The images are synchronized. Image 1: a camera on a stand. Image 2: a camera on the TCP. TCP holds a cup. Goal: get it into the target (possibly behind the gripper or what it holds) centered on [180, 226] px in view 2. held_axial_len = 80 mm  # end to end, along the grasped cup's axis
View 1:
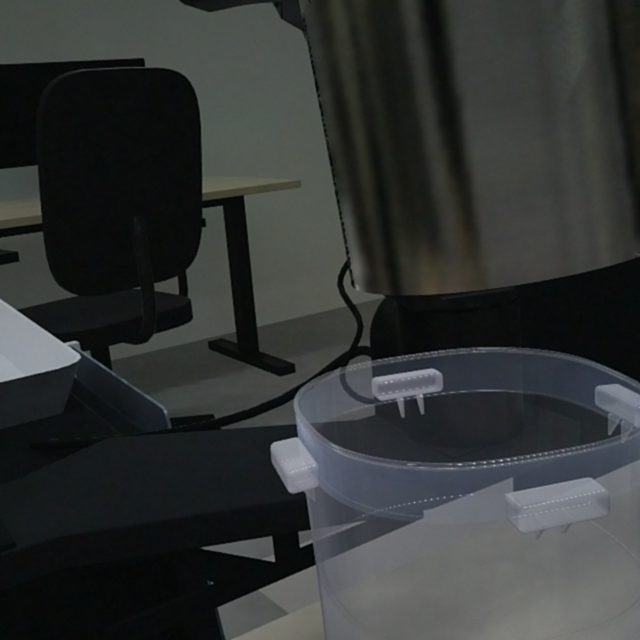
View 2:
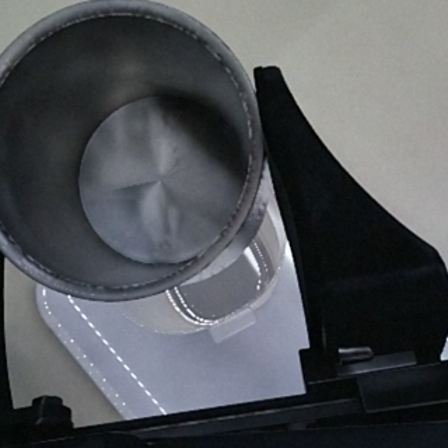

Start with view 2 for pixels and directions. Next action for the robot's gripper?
Swing the cup's back end 6 degrees toward the top of the picture, pivoting on its lower end. Shift the cup 10 mm toward the bottom of the picture. Then guide it straight in.
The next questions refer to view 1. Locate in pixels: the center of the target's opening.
[468, 395]
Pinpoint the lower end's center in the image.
[507, 255]
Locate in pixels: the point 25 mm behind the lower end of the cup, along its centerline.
[490, 140]
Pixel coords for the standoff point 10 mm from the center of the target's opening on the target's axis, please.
[466, 353]
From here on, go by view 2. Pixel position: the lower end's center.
[167, 183]
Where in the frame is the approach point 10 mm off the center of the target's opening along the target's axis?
[177, 222]
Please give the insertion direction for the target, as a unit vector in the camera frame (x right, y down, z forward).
[0.13, 0.18, 0.97]
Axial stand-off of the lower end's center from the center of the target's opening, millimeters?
32 mm
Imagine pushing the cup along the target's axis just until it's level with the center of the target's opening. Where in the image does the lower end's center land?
[180, 201]
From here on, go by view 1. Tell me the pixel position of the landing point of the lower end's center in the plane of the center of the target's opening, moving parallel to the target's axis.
[512, 394]
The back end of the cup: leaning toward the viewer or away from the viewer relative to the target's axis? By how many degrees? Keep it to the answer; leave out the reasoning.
Away, 1 degree
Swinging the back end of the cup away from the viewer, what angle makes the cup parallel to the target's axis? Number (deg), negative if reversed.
-1
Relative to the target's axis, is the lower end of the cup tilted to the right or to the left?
Right
